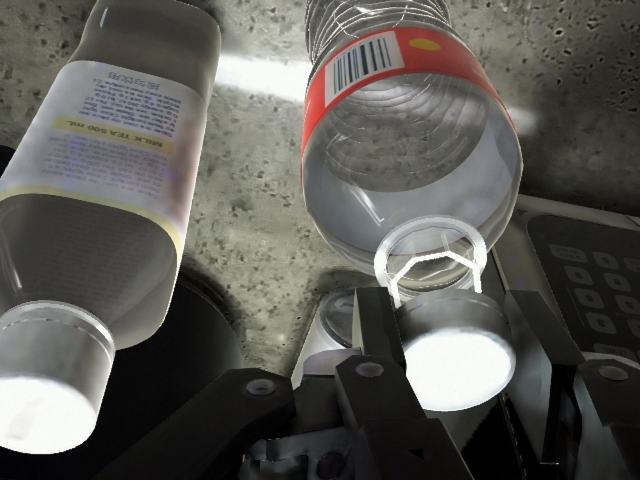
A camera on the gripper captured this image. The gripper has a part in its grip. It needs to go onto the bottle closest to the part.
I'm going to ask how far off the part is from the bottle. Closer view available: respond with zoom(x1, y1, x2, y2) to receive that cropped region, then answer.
zoom(340, 190, 540, 390)
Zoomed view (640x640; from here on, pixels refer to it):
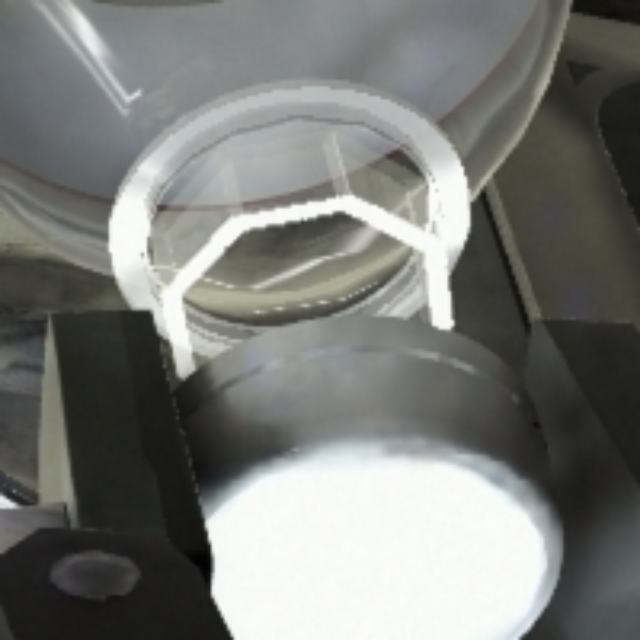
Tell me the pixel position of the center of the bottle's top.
(309, 312)
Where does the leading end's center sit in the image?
(336, 461)
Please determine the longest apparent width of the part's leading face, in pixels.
407
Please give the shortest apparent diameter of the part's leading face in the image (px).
278
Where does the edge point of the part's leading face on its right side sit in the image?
(539, 421)
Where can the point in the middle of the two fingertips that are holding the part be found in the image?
(327, 438)
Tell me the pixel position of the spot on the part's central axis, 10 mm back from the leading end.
(357, 567)
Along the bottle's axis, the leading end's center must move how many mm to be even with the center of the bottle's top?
18 mm
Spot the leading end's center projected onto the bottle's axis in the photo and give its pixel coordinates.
(349, 479)
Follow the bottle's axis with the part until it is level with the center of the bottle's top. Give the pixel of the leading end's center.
(296, 293)
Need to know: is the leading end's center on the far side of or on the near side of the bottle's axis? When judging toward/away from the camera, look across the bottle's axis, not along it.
near side
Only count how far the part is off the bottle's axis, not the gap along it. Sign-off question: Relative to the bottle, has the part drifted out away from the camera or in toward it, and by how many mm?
In toward the camera, 2 mm
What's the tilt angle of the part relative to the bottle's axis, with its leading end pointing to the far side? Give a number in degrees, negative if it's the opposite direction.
1
